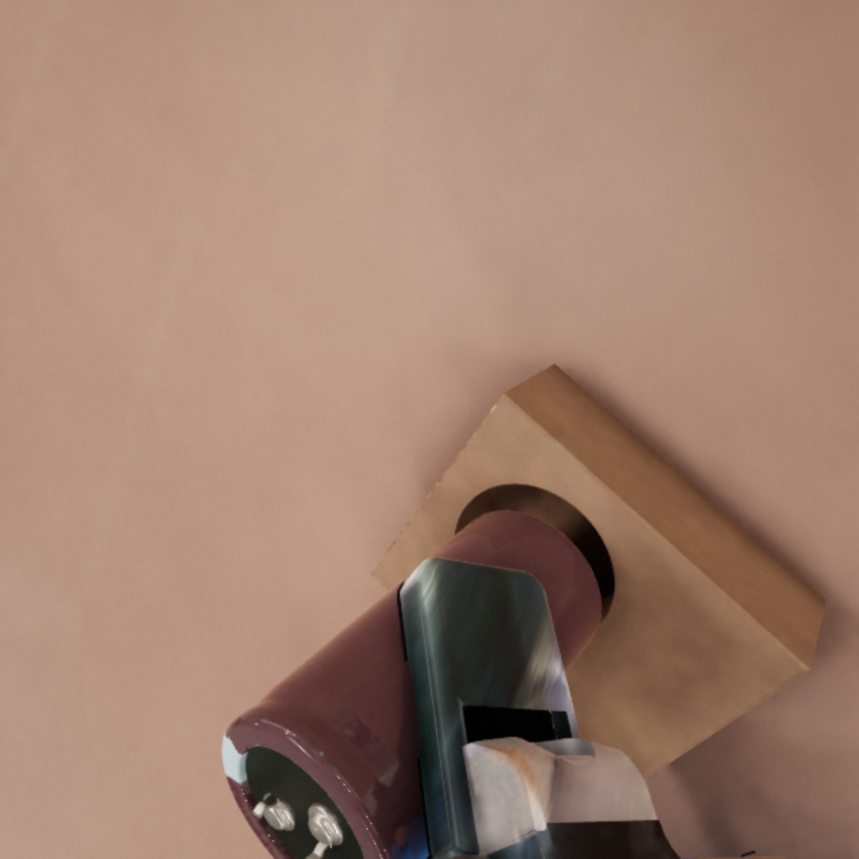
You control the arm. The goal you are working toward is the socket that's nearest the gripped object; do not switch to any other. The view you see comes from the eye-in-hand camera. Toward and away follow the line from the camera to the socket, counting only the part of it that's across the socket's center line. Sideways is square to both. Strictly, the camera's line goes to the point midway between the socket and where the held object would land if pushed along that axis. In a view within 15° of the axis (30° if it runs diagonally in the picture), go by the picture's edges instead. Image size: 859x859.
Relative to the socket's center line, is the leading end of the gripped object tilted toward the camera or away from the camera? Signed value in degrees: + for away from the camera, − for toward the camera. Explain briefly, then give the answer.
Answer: Leading end at (527, 581)
50 mm back along its center line: (350, 766)
If it were straight, that would be at (369, 752)
The difference has a component of 24.9 px away from the camera
At about 4.41 px/mm, that's 24.9 / 4.41 = 5.6 mm
Its back end leans asin(5.6 / 50) = 6° that way, so its leading end points toward the camera
Answer: -6

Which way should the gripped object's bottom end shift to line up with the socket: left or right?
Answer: left
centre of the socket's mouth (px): (529, 565)
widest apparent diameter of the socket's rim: 179 px
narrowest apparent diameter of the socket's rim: 138 px
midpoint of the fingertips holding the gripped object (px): (429, 627)
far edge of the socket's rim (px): (485, 613)
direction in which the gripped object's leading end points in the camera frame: [0.58, -0.37, 0.72]
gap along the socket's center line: 3.6 mm
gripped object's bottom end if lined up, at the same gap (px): (521, 574)
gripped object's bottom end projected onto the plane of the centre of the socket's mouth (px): (535, 572)
